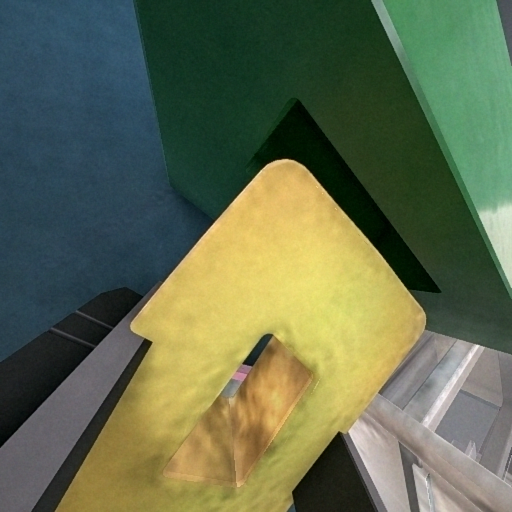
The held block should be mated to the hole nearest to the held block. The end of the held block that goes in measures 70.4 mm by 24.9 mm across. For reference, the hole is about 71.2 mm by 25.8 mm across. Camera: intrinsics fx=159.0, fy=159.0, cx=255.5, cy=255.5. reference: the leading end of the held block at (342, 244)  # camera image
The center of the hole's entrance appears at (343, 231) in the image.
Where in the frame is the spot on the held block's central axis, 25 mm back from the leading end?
(294, 306)

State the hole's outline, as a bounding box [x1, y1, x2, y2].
[243, 92, 443, 294]

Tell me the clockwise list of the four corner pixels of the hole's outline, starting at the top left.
(293, 92), (443, 294), (361, 283), (243, 169)

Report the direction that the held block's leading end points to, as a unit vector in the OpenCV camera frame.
[0.62, -0.79, 0.02]

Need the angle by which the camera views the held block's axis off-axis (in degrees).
68.8

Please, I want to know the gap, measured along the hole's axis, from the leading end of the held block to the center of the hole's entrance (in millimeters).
3.5

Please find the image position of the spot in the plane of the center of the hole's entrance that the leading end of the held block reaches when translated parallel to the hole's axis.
(346, 235)

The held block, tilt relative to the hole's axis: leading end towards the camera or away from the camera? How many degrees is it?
9.7° towards

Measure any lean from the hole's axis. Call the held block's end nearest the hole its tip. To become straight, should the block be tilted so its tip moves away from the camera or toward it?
It should be tilted so its tip moves away from the camera.

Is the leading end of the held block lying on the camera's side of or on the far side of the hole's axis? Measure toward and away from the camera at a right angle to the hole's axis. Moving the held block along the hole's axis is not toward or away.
far side
